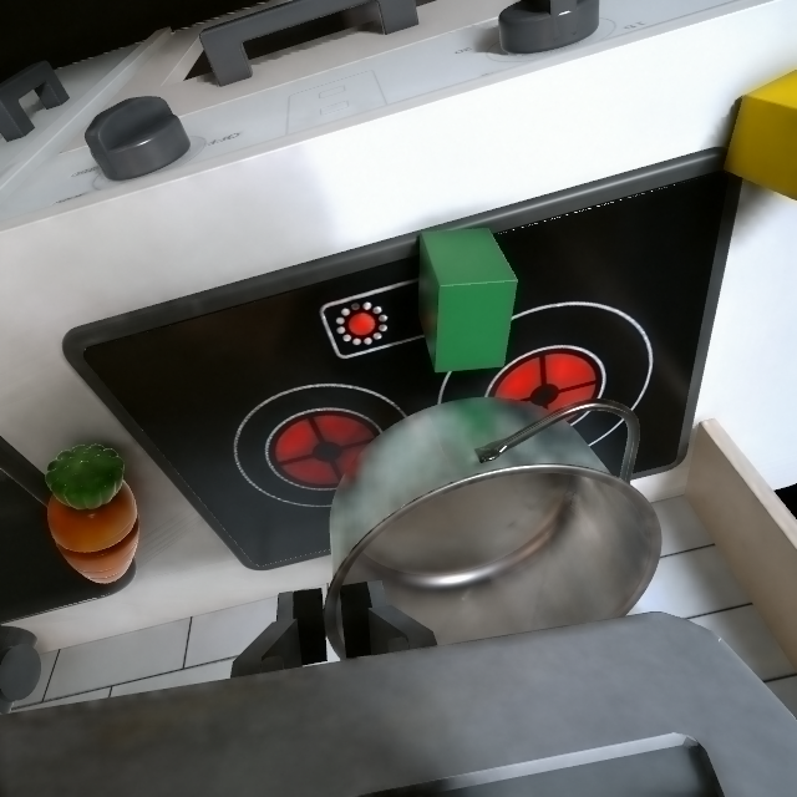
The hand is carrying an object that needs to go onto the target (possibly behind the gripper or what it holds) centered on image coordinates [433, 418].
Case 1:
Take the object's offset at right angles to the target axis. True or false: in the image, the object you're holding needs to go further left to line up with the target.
True
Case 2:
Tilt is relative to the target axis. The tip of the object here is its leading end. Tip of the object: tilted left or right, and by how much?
Left by 5°
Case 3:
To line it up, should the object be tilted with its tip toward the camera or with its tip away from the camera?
Tilt it 7° with its tip toward the camera.
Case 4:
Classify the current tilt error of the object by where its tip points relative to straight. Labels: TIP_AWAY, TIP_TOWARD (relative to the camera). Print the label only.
TIP_AWAY
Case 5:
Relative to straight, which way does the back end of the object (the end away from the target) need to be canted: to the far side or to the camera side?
Far side
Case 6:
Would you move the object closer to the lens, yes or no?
No
